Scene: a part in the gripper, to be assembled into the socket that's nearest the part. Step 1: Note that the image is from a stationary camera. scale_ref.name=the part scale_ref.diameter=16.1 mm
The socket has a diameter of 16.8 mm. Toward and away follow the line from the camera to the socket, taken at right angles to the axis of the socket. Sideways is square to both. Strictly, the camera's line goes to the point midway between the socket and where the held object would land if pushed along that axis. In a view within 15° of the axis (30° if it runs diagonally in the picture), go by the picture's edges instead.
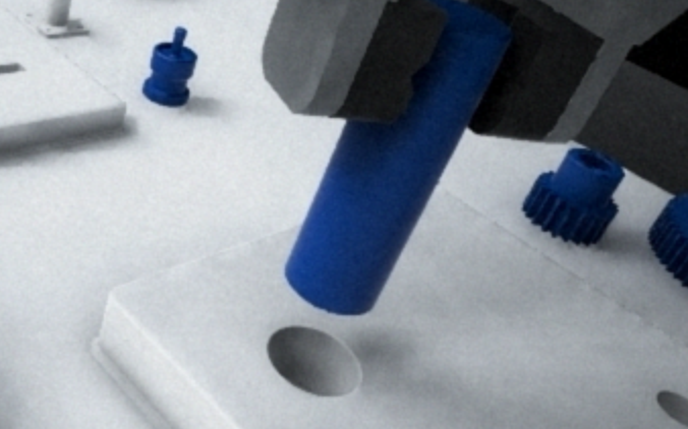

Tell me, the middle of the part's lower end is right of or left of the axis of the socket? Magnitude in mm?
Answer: 2.8 mm left
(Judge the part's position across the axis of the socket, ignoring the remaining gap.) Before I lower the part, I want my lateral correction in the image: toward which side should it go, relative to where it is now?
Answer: The right.
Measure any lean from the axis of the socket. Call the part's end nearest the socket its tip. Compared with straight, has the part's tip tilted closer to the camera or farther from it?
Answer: Closer to the camera.
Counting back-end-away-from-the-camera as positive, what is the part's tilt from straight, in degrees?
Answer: 2 degrees
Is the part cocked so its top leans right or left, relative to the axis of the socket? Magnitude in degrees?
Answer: 1° right
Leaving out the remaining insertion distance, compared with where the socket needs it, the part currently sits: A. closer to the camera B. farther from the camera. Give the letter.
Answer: B
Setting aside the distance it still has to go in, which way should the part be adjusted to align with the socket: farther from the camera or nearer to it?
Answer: Nearer
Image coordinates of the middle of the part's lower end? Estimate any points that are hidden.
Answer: [328, 285]
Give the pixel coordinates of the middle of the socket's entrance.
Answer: [314, 359]
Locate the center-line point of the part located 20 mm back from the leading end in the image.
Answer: [374, 187]
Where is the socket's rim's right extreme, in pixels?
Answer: [360, 381]
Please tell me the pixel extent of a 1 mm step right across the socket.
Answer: 5.9
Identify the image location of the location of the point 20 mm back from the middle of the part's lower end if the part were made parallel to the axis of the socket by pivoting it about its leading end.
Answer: [371, 188]
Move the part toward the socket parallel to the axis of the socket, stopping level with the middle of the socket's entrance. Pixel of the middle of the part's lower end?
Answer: [303, 343]
